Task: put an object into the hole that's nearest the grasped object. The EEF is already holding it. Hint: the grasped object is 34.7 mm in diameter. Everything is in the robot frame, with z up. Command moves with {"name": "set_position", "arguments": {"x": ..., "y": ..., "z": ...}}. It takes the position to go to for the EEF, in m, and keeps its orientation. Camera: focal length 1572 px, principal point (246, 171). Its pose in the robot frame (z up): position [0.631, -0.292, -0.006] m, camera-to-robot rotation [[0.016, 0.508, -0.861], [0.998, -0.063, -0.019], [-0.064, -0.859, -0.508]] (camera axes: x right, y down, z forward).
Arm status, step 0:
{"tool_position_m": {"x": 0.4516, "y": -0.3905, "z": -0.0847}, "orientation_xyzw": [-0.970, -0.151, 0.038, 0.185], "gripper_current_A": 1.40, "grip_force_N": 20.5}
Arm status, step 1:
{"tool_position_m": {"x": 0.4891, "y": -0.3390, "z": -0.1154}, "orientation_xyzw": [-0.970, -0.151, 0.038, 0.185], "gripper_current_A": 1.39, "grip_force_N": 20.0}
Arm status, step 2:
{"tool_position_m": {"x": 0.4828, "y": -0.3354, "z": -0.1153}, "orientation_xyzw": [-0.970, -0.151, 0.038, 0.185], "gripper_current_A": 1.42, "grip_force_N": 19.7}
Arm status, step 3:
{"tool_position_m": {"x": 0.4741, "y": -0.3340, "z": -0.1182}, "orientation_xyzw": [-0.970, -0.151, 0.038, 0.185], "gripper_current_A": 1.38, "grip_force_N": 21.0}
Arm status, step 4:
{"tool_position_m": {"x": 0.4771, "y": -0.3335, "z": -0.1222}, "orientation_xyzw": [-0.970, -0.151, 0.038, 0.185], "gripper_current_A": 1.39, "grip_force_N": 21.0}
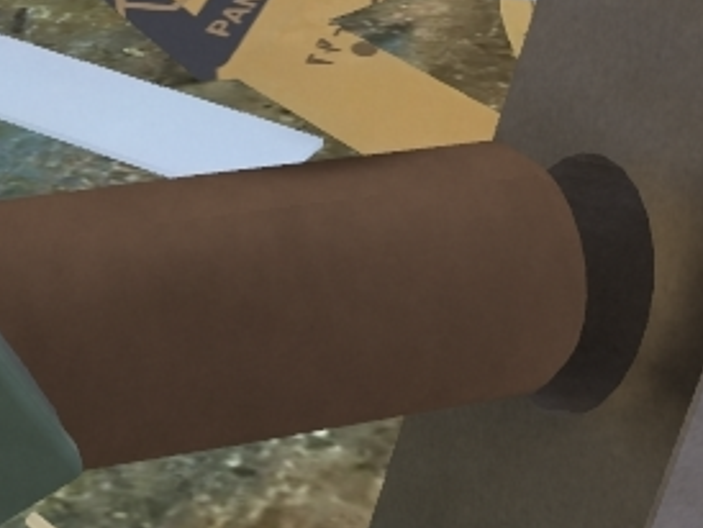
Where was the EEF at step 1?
{"x": 0.4891, "y": -0.3390, "z": -0.1154}

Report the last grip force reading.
21.0 N

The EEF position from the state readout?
{"x": 0.4771, "y": -0.3335, "z": -0.1222}
